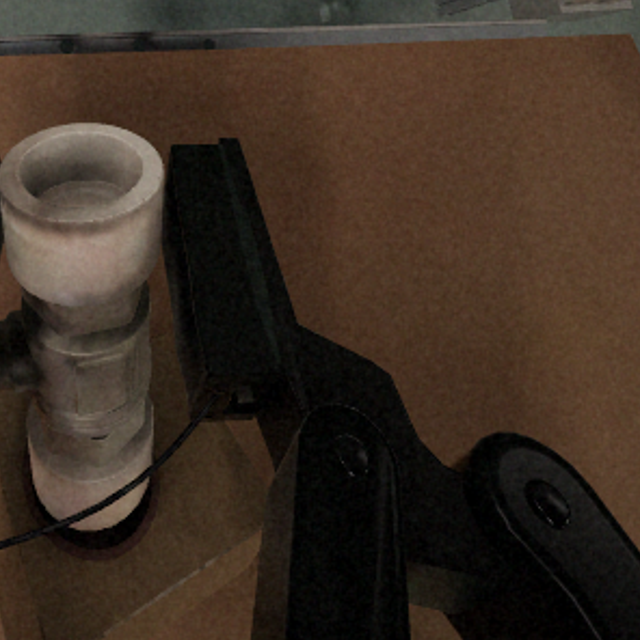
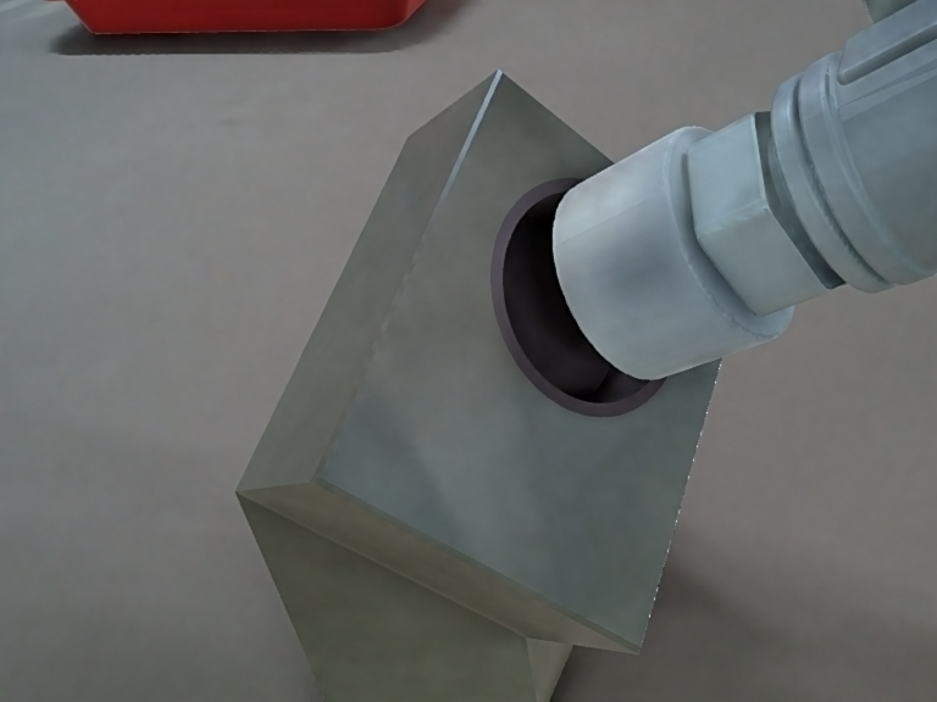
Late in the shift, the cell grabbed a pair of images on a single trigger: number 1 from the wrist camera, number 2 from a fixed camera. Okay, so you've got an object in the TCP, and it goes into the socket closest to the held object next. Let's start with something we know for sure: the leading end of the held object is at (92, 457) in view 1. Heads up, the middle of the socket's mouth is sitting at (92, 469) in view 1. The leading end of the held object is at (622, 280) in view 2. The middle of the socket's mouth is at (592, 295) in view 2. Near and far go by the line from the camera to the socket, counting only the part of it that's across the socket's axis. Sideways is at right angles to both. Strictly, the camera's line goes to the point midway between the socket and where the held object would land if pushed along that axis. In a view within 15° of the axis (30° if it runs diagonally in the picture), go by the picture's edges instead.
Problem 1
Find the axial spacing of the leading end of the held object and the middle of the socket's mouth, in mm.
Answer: 6
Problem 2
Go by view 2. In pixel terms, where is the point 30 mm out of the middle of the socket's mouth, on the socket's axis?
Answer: (731, 248)
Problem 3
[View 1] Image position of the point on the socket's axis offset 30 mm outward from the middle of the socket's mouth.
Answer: (118, 403)
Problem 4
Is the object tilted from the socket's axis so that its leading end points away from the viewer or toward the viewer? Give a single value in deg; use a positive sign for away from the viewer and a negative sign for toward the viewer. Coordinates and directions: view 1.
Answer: 6
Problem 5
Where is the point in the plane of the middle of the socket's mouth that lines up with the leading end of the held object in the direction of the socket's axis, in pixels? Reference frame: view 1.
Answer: (87, 470)
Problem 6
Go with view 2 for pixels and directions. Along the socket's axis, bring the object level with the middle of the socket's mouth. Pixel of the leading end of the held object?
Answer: (596, 289)
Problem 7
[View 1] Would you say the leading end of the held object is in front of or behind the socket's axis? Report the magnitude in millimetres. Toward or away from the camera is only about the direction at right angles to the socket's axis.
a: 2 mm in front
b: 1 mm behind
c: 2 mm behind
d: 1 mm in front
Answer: d
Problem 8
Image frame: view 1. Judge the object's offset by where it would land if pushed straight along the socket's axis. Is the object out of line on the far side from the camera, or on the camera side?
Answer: On the camera side, 1 mm.
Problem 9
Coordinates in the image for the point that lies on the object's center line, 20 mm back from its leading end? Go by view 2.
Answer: (730, 232)
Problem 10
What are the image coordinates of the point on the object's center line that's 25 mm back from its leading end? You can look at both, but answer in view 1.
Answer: (89, 400)
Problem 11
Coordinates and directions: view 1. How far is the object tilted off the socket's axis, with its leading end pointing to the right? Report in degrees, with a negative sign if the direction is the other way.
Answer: 13
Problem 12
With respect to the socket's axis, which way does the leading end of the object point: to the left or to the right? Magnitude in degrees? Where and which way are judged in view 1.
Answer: 13° right
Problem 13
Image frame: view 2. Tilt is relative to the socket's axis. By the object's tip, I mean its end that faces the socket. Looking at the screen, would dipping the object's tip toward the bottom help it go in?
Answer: No
